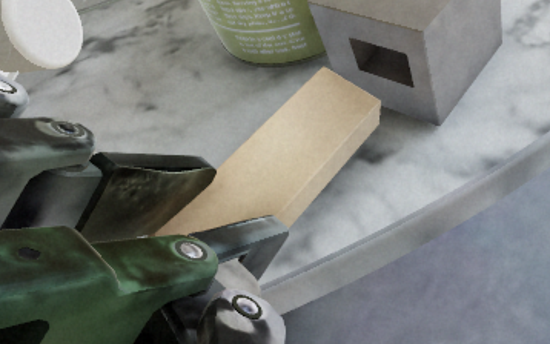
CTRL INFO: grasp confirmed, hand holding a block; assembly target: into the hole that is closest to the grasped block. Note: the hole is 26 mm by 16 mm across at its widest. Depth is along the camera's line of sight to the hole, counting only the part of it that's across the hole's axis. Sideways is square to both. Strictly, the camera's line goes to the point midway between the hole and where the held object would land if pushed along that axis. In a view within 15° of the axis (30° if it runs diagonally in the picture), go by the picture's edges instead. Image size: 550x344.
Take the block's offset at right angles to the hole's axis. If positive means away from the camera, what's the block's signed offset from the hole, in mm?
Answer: +1.8 mm

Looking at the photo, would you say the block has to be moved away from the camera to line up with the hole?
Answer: No

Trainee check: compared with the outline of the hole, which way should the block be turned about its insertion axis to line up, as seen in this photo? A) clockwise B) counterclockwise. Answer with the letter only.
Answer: B

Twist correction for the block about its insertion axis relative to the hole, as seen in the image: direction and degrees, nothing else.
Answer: counterclockwise 18°
